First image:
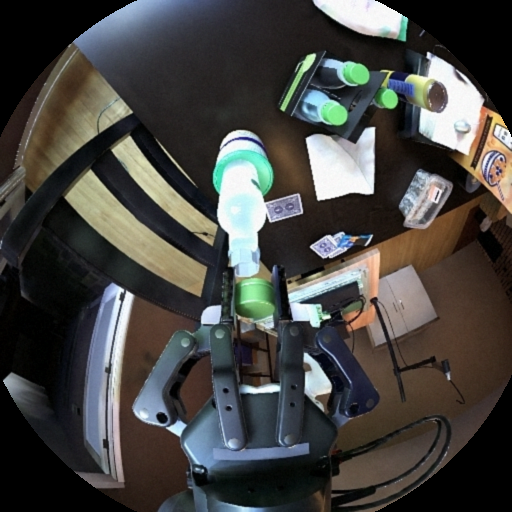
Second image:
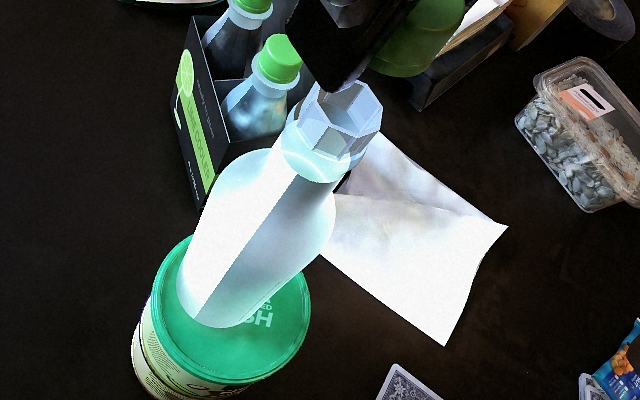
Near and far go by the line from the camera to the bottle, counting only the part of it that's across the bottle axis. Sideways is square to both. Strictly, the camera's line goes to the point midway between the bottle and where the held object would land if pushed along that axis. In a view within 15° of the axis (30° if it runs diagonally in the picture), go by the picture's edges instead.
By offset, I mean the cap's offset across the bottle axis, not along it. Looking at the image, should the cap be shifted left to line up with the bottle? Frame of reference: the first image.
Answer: Yes
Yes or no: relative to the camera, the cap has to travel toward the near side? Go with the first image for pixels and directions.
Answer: No
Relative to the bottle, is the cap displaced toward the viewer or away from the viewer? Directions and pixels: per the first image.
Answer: Toward the viewer
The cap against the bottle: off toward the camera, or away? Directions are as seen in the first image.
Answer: toward the camera
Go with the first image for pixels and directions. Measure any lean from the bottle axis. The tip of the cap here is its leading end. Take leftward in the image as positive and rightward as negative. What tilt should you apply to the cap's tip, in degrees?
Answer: 3°
